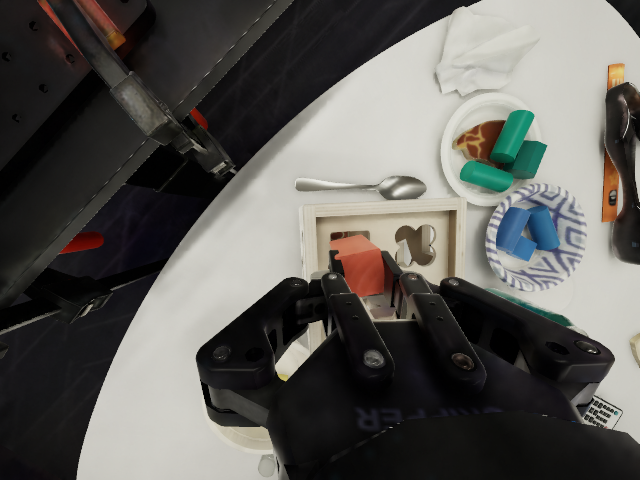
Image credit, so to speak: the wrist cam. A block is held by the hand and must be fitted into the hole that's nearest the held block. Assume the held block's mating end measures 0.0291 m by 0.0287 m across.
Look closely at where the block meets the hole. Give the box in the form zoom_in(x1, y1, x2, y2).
zoom_in(290, 190, 390, 290)
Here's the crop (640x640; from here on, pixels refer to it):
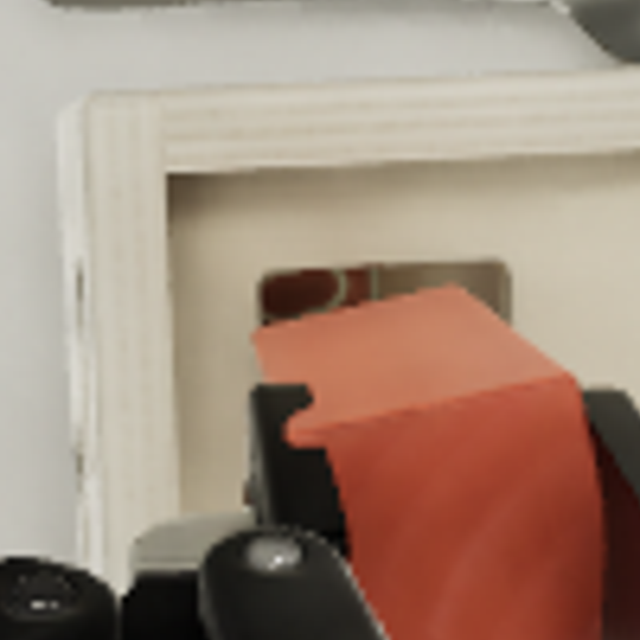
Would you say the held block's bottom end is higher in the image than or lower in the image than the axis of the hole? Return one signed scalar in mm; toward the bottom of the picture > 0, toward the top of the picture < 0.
1.8
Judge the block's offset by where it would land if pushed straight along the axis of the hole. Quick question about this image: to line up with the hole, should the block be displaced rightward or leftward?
It should be displaced rightward.
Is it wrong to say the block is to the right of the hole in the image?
Yes
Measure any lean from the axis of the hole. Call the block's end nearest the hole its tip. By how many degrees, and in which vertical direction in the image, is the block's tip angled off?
3° up
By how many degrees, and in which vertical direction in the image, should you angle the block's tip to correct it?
3° down
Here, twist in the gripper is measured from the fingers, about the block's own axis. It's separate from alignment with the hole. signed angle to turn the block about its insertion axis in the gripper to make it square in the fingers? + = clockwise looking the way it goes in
+13°
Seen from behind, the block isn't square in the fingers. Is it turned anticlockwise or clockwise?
anticlockwise
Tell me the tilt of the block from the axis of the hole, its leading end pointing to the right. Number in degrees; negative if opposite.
5
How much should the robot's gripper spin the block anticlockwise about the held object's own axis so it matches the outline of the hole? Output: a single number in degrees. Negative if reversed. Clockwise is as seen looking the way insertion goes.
-11
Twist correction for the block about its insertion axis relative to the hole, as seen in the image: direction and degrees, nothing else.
clockwise 11°
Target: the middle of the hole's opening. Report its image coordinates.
(387, 391)
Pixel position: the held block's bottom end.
(377, 407)
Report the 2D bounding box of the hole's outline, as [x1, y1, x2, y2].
[256, 257, 513, 525]
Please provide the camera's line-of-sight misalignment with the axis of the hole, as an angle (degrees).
16°
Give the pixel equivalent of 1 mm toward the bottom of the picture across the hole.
7.2
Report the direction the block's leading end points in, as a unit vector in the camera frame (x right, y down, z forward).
[-0.01, -0.16, 0.99]
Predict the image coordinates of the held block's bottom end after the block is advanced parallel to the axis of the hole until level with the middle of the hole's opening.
(373, 404)
